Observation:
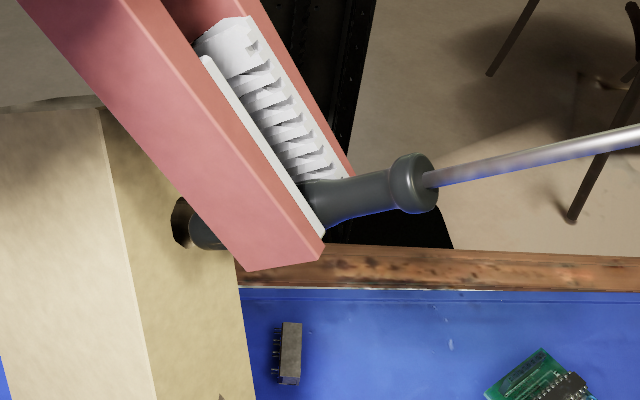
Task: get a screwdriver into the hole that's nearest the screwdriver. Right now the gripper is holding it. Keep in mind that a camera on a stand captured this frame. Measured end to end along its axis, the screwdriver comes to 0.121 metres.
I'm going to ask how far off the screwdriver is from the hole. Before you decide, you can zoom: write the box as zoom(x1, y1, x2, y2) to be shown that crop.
zoom(120, 170, 260, 310)
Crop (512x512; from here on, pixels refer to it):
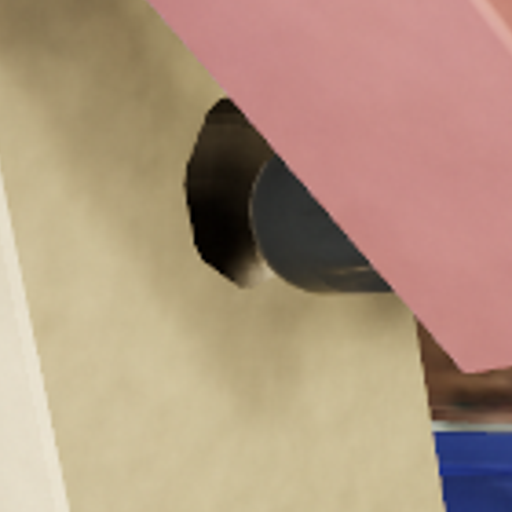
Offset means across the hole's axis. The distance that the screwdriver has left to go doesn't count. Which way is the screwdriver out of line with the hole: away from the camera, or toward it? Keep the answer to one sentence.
It is out of line away from the camera.
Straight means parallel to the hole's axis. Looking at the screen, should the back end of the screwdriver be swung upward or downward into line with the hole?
downward
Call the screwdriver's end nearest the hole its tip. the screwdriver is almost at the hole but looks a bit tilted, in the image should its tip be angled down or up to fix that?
its tip should be angled up.
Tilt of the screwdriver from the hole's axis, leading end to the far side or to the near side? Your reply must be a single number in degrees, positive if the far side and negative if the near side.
8
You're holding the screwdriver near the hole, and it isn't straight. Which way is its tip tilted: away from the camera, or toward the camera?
away
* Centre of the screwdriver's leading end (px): [294, 221]
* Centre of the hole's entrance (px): [254, 186]
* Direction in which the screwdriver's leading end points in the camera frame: [-0.79, 0.18, 0.59]
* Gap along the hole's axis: 2.1 mm
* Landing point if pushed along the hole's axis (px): [268, 219]
